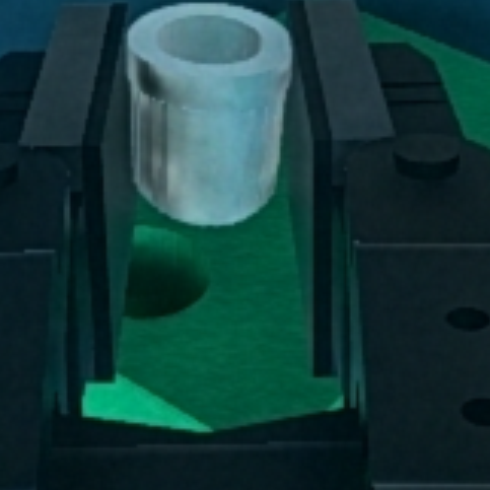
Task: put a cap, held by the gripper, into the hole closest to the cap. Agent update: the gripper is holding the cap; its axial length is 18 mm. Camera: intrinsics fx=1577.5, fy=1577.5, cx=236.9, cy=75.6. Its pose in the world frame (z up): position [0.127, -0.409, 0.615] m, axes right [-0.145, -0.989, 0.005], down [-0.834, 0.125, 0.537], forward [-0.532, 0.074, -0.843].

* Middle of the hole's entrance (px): [139, 270]
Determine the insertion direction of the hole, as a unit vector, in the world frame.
[-0.98, 0.18, 0.00]
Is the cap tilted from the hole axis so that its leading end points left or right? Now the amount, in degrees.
Left, 1°
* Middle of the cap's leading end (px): [205, 194]
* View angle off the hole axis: 50°
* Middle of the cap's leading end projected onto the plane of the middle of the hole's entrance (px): [200, 324]
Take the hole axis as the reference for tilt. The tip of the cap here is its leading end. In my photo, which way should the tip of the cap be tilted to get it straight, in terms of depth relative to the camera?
Away from the camera
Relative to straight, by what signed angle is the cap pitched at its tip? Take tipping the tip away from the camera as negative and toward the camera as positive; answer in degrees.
+4°
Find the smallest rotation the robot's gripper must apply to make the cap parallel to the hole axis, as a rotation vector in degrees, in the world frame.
[-1, -4, 1]
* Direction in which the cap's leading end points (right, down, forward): [-0.05, 0.88, 0.48]
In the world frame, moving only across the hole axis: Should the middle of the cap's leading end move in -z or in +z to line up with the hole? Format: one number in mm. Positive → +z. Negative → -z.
-9
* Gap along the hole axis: 17 mm
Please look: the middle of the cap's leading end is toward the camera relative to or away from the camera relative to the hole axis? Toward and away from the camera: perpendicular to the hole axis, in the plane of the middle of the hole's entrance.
Toward
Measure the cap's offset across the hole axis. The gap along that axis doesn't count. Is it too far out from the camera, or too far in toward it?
Too far in toward the camera, 9 mm.
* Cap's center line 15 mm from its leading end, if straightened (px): [209, 69]
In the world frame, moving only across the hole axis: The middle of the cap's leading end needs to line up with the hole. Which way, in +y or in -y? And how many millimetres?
+y, 7 mm
